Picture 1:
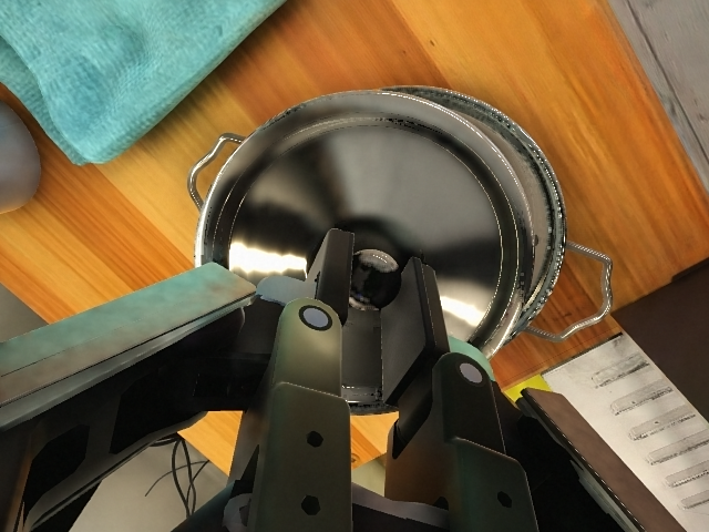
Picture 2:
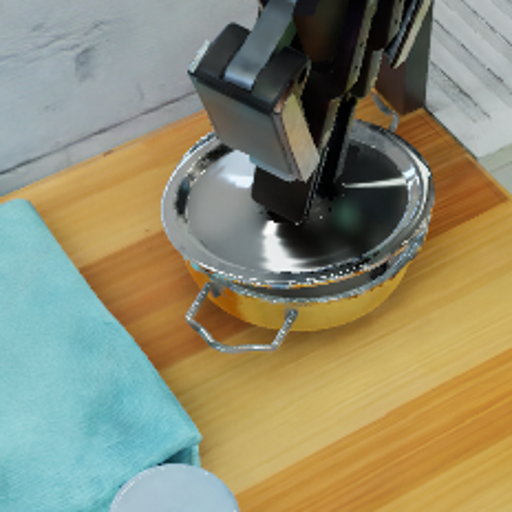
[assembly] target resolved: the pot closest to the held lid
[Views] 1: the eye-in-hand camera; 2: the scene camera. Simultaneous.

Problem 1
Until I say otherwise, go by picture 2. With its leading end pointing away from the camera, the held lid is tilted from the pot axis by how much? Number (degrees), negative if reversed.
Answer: -8
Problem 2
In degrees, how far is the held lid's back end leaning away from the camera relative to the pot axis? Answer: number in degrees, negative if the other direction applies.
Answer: +8
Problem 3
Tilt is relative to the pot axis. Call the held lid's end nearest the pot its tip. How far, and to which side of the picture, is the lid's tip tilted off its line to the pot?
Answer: 7° to the right
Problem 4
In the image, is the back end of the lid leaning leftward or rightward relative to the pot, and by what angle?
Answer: Leftward, 7°
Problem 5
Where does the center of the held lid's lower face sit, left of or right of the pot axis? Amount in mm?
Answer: 0 mm
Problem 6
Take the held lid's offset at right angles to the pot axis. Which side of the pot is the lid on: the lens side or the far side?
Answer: the lens side
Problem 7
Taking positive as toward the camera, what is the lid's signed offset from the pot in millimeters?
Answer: +11 mm
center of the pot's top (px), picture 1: [404, 252]
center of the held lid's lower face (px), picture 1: [366, 267]
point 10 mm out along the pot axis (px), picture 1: [404, 266]
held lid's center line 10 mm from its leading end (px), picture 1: [369, 279]
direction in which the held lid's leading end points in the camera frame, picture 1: [-0.05, -0.32, 0.95]
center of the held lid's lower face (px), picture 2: [297, 200]
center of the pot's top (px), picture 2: [298, 200]
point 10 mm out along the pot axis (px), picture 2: [299, 181]
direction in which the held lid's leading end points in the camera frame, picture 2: [0.12, 0.72, 0.68]
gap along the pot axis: 11 mm
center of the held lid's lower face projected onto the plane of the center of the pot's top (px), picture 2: [295, 222]
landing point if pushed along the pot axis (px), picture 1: [368, 252]
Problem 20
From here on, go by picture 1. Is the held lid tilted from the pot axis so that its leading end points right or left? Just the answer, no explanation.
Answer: left
